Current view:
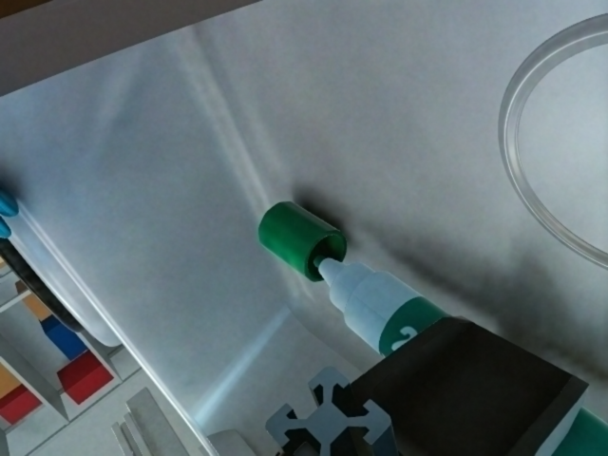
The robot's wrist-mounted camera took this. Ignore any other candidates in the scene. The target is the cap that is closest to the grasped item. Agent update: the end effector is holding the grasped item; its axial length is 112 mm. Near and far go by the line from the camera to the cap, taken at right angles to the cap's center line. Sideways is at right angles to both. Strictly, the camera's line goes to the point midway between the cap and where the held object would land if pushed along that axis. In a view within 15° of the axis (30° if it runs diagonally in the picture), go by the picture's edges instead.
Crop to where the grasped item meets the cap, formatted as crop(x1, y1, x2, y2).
crop(260, 200, 400, 340)
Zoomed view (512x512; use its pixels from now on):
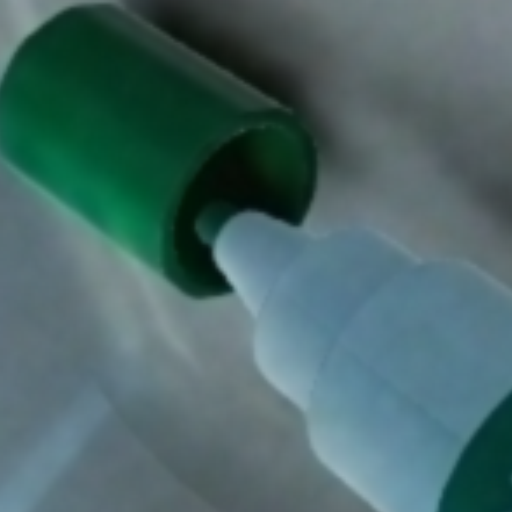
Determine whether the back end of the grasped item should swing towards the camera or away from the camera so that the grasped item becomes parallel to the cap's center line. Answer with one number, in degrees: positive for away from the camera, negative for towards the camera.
1
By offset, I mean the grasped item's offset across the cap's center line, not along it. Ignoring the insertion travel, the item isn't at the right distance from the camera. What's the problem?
It's too close to the camera.
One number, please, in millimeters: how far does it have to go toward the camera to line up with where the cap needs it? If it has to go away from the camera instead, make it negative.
-3.8 mm
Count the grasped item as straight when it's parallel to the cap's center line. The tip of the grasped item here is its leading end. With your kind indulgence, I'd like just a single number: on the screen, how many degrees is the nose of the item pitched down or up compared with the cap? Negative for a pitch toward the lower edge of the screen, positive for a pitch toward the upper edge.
+3°
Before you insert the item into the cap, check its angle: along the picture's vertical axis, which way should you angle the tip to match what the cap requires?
Down
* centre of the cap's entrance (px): [243, 207]
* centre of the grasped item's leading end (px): [209, 216]
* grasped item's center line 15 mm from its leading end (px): [335, 314]
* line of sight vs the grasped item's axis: 50 deg
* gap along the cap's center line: 0.8 mm
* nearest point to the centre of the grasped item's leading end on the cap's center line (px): [249, 211]
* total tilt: 3 deg
